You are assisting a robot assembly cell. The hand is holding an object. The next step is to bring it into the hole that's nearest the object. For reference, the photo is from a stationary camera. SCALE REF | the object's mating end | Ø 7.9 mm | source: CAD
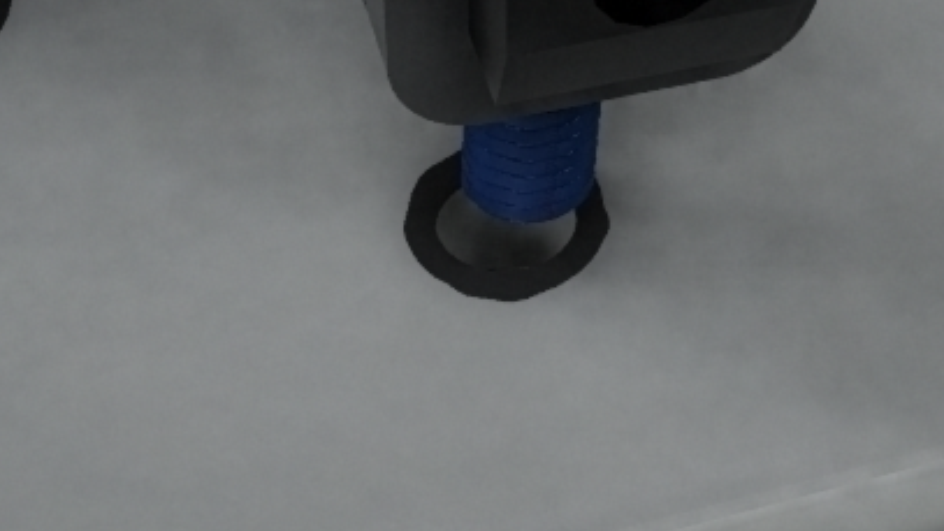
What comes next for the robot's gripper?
Tilt the object's tail end 4° left, pivoting on its bottom. Move the object 1.4 mm left and 2.0 mm away from the camera. Then push it straight in.
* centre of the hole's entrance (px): (505, 216)
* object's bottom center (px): (527, 176)
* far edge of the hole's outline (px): (503, 164)
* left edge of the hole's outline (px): (434, 220)
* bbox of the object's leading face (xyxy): [461, 129, 593, 226]
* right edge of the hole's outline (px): (577, 213)
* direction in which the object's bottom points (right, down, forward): [-0.08, 0.74, 0.67]
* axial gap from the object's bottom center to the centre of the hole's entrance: 5.8 mm
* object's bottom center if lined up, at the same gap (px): (502, 153)
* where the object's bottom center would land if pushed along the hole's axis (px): (530, 239)
